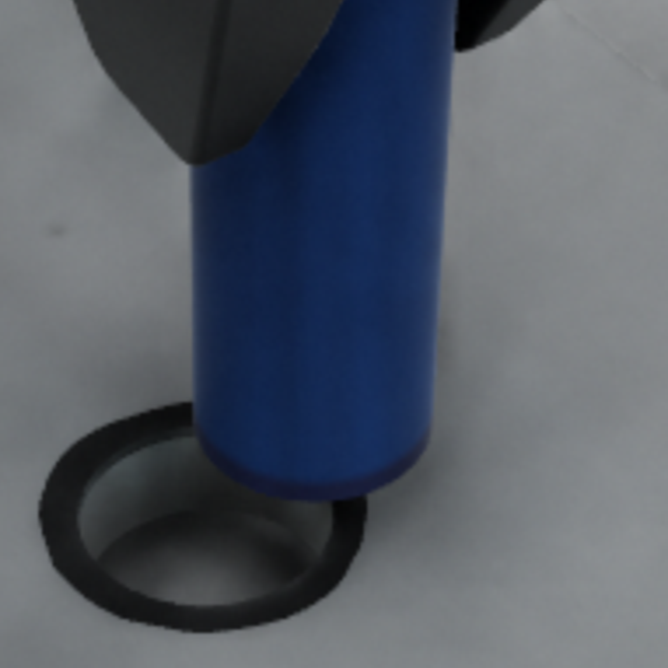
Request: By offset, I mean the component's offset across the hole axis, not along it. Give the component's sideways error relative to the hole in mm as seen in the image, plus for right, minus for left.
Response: +7.2 mm
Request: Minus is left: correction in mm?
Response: -7.2 mm
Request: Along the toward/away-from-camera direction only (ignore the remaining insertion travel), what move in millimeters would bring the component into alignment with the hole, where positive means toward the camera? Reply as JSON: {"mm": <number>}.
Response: {"mm": 3.3}
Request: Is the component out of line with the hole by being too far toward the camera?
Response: No
